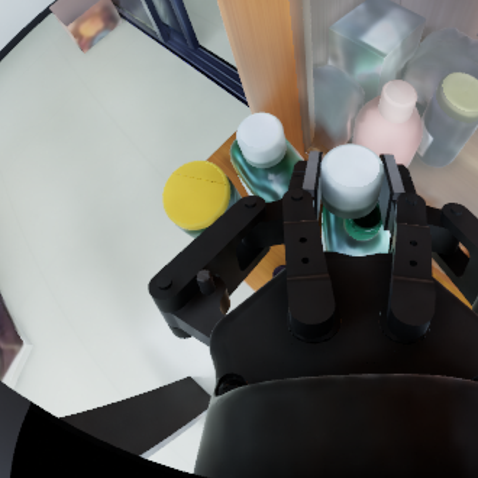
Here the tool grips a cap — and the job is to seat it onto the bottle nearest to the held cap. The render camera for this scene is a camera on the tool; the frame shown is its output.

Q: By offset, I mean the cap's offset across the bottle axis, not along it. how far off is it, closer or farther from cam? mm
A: farther, 1.9 mm
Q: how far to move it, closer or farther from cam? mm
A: closer, 1.9 mm
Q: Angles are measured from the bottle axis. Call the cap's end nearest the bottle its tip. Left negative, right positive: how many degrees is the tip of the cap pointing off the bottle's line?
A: 4°
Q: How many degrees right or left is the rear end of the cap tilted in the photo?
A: 4° left.
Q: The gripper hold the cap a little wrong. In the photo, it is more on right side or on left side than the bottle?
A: Left side
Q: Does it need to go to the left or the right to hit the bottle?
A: right
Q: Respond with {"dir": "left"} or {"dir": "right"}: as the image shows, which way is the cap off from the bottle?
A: {"dir": "left"}
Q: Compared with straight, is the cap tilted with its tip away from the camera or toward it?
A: It's tilted with its tip toward the camera.
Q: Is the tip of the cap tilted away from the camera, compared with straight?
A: No
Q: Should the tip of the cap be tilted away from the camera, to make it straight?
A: Yes
